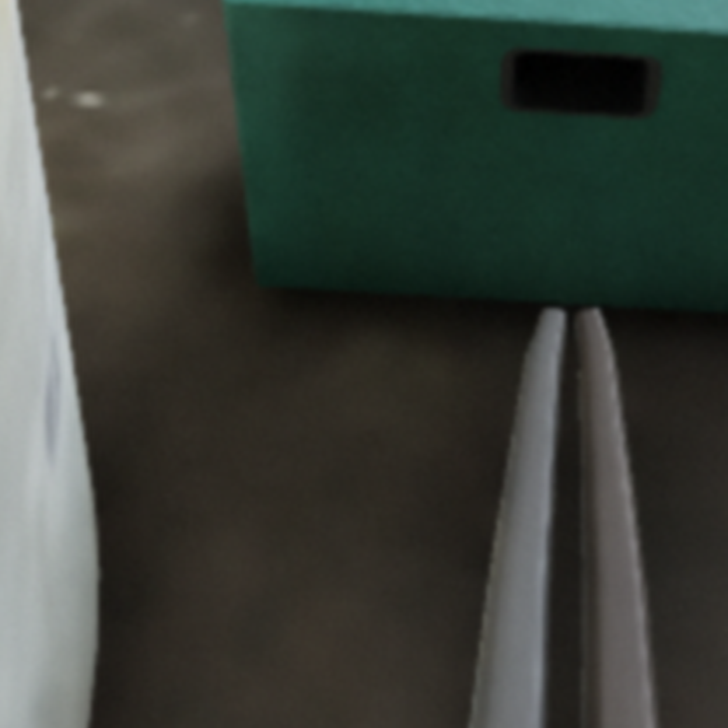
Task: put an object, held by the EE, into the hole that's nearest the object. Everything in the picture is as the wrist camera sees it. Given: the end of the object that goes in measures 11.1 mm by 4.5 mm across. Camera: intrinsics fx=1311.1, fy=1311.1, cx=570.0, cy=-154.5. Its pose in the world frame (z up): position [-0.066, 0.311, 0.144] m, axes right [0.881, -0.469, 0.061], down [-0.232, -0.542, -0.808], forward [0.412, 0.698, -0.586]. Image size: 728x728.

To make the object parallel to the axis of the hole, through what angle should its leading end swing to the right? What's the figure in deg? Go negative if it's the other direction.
1

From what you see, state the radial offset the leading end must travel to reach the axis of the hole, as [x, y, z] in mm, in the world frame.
[0.2, -0.1, 4.7]

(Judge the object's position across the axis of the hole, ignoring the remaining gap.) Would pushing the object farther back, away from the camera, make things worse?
Yes

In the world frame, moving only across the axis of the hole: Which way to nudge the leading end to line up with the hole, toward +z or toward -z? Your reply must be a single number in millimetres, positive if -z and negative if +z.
-5

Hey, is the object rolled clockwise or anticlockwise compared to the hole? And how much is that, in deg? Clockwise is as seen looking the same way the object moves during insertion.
anticlockwise, 3°

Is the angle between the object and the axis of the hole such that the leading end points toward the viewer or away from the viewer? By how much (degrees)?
toward, 1°

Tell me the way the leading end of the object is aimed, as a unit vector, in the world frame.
[0.48, 0.88, 0.02]
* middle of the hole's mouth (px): (580, 83)
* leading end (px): (571, 314)
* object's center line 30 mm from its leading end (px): (567, 663)
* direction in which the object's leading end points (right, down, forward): [0.01, -0.60, 0.80]
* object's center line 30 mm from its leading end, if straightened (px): (563, 659)
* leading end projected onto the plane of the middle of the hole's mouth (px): (575, 113)
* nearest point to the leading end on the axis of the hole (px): (576, 283)
